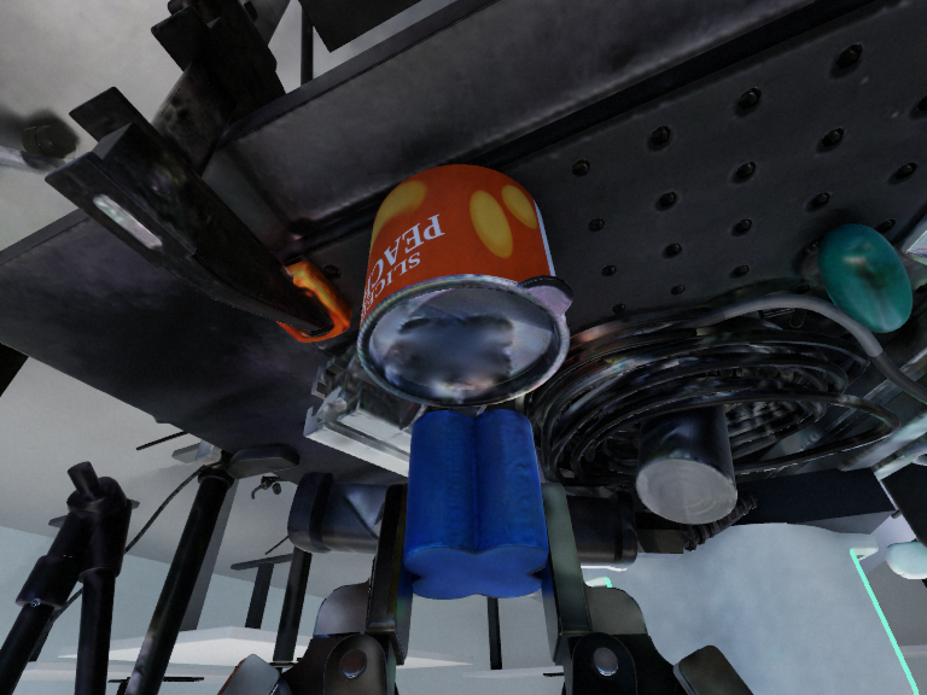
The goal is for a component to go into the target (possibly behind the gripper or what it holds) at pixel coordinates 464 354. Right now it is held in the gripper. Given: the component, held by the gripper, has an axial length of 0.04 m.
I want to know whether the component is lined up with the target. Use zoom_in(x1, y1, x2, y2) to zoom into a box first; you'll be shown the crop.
zoom_in(220, 120, 750, 650)
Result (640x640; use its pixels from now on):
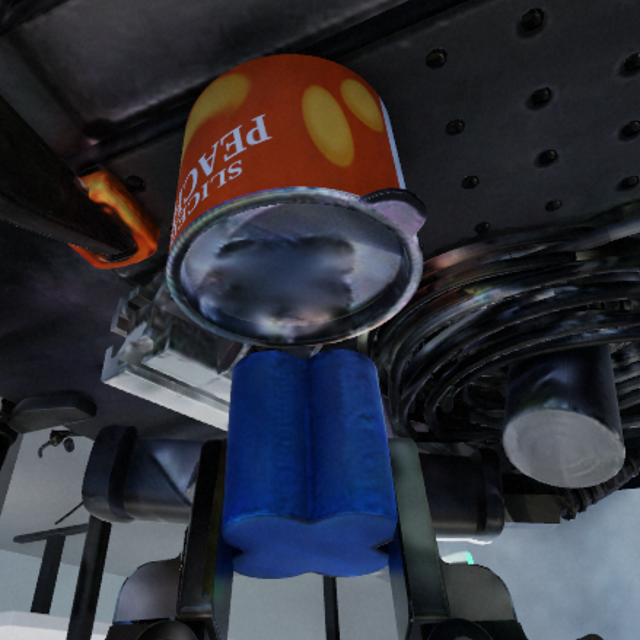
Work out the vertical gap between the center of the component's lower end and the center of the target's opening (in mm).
19 mm
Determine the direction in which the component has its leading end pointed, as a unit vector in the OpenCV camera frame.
[-0.02, -0.69, 0.72]
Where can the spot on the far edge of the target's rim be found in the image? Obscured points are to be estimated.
(298, 342)
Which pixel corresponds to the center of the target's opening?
(295, 283)
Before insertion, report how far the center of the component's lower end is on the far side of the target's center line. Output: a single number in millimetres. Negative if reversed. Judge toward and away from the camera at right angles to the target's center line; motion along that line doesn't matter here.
+23
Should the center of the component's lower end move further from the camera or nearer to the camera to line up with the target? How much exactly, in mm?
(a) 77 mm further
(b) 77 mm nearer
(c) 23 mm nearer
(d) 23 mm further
c
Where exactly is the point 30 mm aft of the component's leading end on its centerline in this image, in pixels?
(308, 504)
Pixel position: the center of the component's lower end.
(304, 392)
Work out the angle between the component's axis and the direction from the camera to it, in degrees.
56.0 deg
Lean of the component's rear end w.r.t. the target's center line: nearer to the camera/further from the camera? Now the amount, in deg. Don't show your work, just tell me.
nearer, 8.1 deg
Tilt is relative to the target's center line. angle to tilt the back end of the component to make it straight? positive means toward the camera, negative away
-8.1°
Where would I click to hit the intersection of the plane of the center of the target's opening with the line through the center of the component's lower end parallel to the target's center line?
(301, 331)
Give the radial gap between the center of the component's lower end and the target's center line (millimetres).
23 mm
